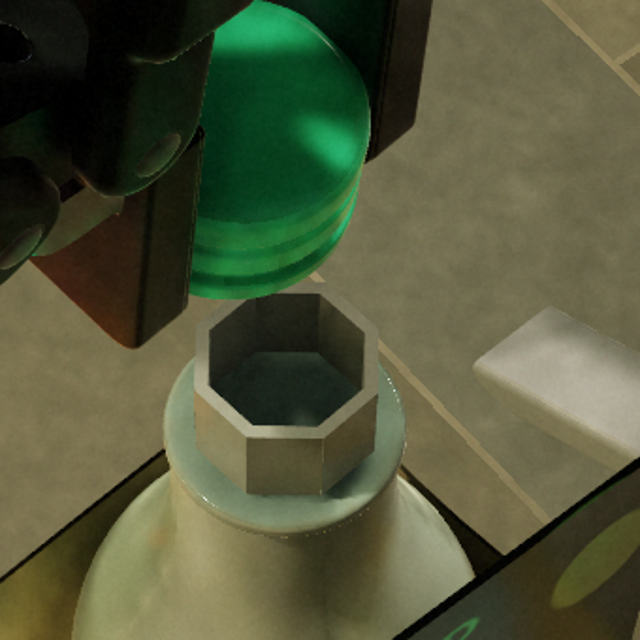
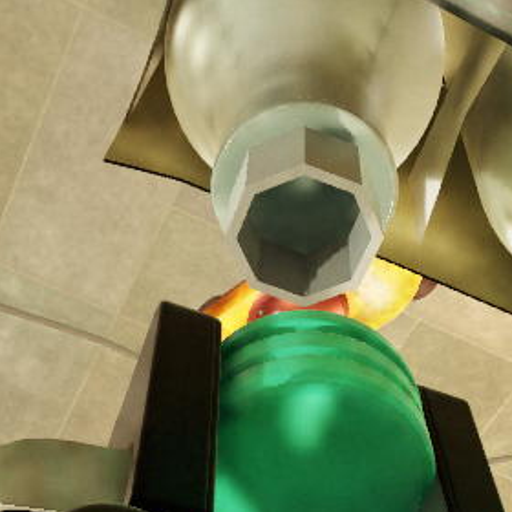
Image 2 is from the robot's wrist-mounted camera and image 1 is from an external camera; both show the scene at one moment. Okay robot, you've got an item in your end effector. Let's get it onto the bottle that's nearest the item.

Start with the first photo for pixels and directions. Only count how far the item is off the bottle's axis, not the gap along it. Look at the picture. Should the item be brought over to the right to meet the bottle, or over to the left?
right
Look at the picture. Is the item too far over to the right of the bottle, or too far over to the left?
left
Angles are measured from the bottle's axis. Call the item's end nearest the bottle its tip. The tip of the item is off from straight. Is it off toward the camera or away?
away
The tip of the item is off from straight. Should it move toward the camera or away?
toward
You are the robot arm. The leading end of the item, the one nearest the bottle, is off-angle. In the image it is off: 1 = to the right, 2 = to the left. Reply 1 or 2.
2
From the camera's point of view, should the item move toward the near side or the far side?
Toward the near side.
